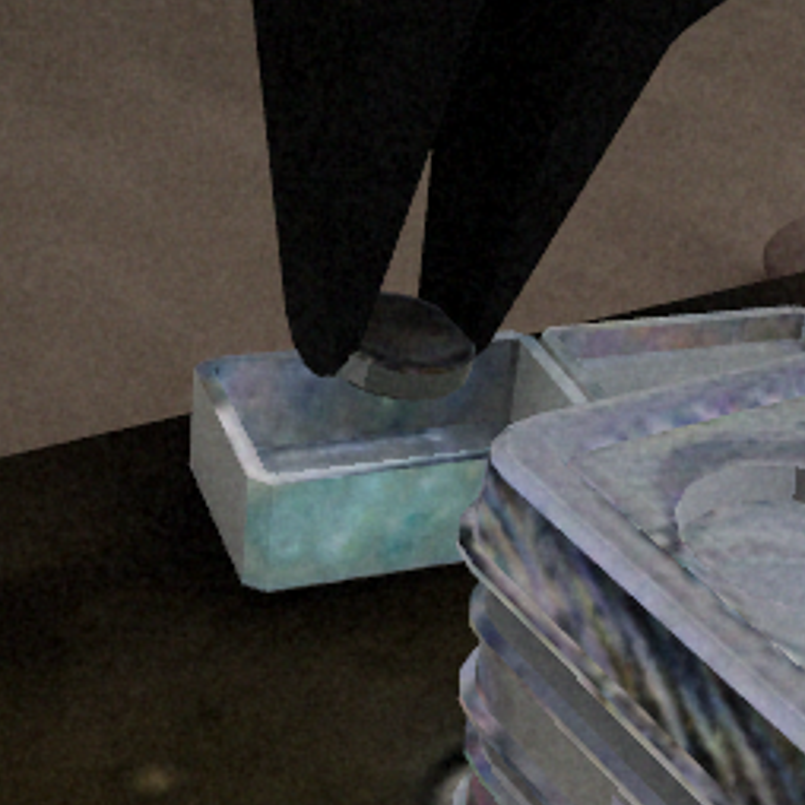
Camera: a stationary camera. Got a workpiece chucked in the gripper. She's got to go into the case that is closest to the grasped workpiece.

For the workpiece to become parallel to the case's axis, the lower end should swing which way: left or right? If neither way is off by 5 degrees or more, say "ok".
Right
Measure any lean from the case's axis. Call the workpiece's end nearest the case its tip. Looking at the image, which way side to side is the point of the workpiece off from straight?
Left
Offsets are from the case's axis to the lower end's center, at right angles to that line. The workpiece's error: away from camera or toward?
Away from the camera.
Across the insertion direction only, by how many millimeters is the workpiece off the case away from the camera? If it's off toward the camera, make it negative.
+1.8 mm
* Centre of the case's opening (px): x=405, y=400
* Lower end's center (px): x=390, y=364
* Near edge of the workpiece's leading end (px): x=385, y=404
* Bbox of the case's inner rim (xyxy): [210, 337, 601, 476]
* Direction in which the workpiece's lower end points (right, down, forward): [-0.30, 0.86, 0.42]
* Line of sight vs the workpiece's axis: 60 degrees
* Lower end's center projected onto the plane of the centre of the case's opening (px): x=388, y=386
